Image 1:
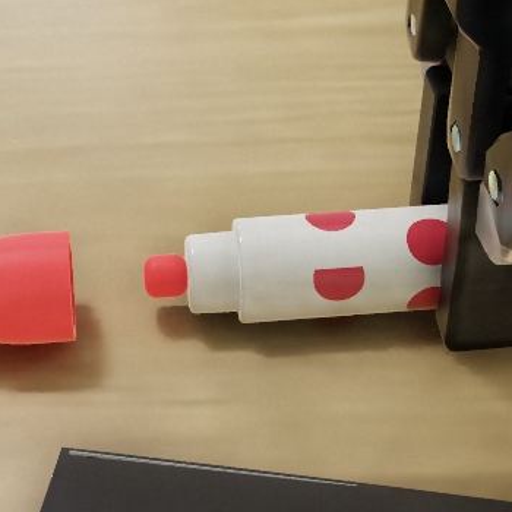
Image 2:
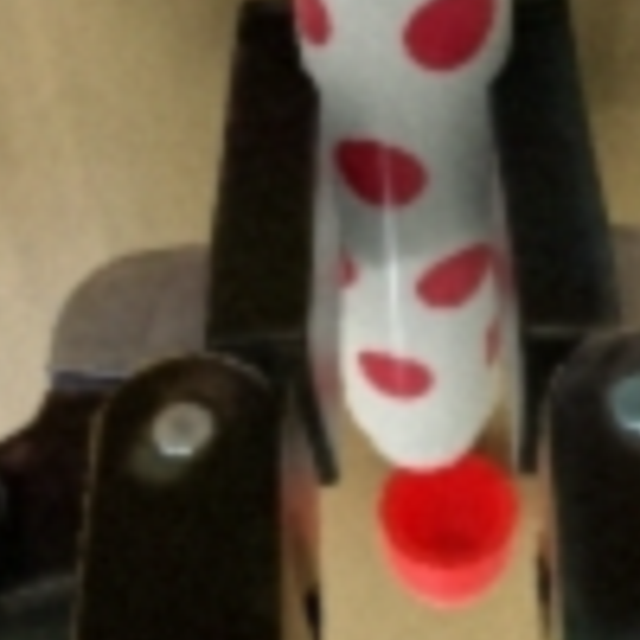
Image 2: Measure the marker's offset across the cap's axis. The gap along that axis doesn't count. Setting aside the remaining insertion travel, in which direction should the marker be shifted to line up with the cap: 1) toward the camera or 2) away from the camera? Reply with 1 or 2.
1
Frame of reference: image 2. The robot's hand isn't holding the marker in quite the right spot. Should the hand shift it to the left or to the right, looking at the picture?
It should shift it to the right.
